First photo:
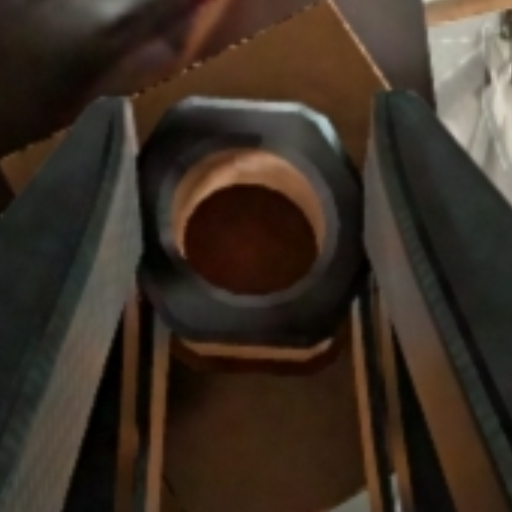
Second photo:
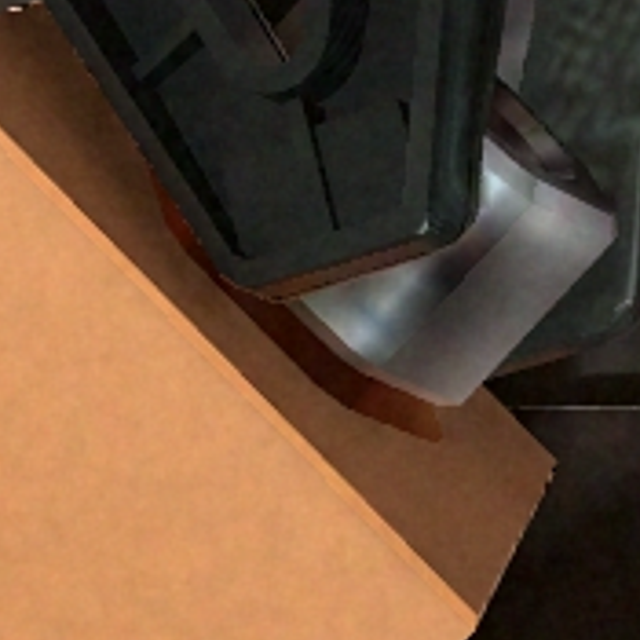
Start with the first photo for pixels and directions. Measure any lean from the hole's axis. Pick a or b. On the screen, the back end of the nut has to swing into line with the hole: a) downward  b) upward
b
